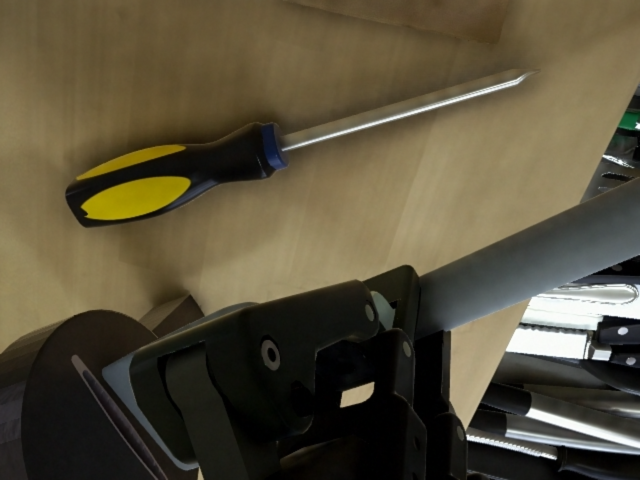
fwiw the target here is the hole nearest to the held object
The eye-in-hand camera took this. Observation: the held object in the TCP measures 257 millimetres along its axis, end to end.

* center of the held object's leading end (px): (141, 423)
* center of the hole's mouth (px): (126, 430)
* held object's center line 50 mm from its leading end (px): (247, 379)
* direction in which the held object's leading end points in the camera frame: [-0.85, 0.41, 0.33]
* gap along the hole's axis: 3 mm
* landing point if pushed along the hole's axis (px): (134, 425)
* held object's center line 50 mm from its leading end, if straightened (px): (253, 391)

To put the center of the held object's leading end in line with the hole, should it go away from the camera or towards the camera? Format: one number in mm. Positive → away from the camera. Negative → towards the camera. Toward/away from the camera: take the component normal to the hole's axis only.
-5

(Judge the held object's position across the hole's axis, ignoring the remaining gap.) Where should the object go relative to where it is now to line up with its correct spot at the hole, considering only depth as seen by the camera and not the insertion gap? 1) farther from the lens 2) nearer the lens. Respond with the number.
2

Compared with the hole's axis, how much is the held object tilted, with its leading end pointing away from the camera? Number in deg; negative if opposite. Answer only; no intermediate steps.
+1

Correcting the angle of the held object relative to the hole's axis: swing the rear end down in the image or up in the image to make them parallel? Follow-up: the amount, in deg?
down, 5 degrees

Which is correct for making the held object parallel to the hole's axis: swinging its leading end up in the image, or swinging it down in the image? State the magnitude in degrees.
up, 5 degrees
